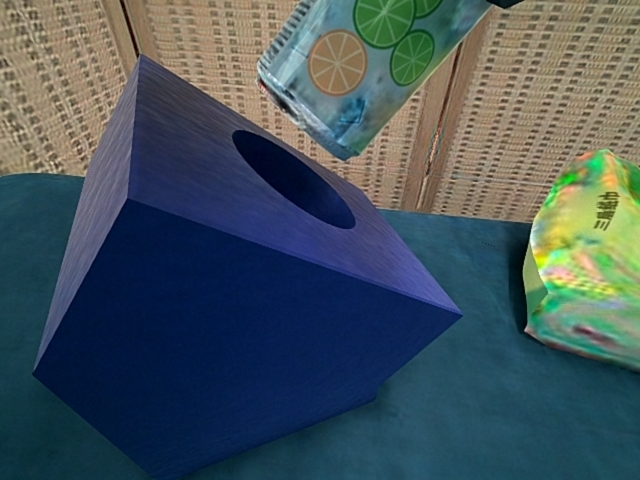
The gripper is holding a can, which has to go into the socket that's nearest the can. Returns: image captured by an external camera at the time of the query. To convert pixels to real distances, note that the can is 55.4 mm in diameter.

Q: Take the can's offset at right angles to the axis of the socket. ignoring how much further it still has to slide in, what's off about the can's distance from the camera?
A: it's too far
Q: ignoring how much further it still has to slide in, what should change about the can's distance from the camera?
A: make it closer
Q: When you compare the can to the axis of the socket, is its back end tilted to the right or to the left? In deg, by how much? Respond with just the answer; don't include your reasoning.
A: right, 3°
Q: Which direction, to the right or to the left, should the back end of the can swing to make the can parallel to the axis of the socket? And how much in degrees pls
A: left, 3°
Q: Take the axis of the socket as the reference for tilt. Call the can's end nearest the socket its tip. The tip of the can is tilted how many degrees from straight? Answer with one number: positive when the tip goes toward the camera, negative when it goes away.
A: +2°
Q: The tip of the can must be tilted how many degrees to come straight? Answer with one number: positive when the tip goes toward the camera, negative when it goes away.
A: -2°
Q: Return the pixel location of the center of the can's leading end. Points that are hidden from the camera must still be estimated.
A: (302, 122)
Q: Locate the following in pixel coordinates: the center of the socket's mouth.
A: (298, 178)
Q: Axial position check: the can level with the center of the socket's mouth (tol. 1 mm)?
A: no
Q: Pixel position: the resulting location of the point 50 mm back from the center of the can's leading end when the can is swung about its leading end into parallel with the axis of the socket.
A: (380, 11)
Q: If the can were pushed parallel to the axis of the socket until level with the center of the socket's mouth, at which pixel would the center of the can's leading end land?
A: (282, 151)
